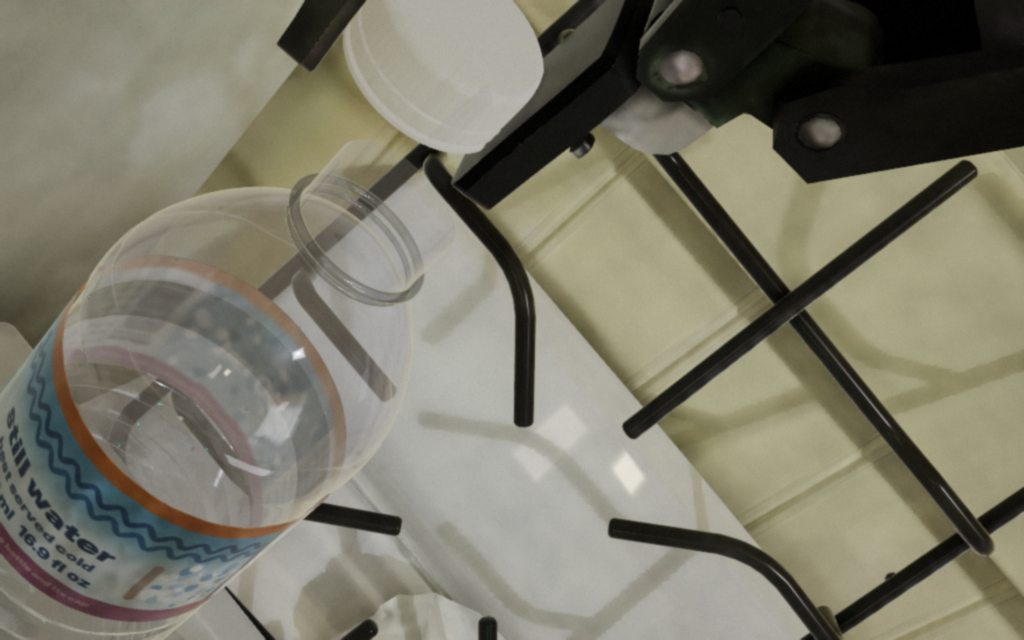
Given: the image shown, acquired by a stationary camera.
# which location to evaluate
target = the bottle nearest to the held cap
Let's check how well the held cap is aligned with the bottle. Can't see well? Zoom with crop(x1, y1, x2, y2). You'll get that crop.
crop(70, 0, 580, 510)
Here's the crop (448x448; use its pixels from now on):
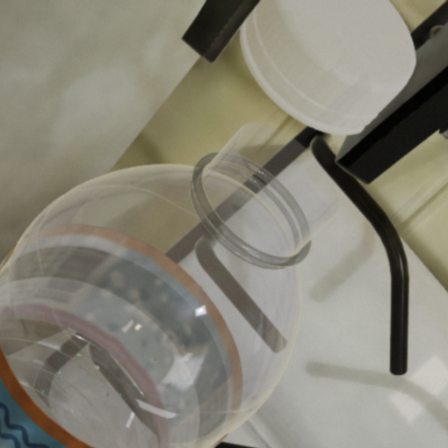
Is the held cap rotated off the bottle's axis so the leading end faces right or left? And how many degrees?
1 degree right
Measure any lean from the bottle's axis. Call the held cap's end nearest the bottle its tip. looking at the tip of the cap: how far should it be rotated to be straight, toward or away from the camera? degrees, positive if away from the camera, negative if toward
-15°
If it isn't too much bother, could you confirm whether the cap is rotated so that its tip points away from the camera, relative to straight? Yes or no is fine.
Yes
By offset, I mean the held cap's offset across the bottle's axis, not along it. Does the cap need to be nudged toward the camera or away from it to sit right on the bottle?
Away from it
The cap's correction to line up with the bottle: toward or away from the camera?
Away
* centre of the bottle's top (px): (256, 205)
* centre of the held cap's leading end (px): (313, 67)
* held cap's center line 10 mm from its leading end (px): (344, 29)
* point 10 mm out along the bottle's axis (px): (287, 173)
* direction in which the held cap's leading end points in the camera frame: [-0.58, 0.45, 0.68]
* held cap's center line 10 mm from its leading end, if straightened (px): (350, 25)
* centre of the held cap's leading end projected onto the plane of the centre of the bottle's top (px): (214, 178)
